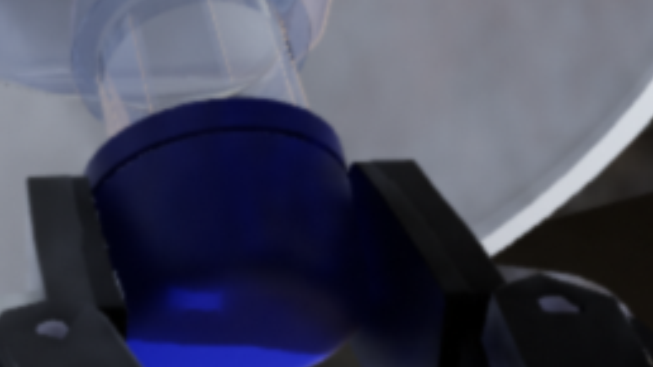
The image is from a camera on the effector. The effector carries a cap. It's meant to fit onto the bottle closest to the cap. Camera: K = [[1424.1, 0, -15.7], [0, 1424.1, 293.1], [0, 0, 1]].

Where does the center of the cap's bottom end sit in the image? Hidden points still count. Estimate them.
(210, 178)
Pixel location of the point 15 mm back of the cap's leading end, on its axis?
(228, 284)
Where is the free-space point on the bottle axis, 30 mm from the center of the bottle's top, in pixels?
(269, 350)
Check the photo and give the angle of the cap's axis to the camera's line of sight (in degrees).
57
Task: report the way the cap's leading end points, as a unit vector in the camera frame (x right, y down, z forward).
[-0.06, -0.86, 0.50]
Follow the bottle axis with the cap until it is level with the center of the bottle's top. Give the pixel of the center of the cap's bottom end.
(202, 147)
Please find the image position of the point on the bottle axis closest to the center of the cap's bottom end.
(227, 191)
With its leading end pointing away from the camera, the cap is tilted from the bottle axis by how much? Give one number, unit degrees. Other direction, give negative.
-9
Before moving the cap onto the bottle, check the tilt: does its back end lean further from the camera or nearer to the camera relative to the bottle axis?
further
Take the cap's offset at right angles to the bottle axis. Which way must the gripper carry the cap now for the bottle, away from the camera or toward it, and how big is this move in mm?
Away from the camera, 3 mm.
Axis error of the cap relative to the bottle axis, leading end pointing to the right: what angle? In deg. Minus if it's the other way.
4
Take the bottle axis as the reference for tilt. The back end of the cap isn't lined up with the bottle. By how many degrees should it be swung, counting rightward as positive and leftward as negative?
+4°
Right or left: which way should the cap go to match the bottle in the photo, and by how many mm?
Right, 2 mm
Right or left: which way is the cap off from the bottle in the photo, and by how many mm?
Left, 2 mm
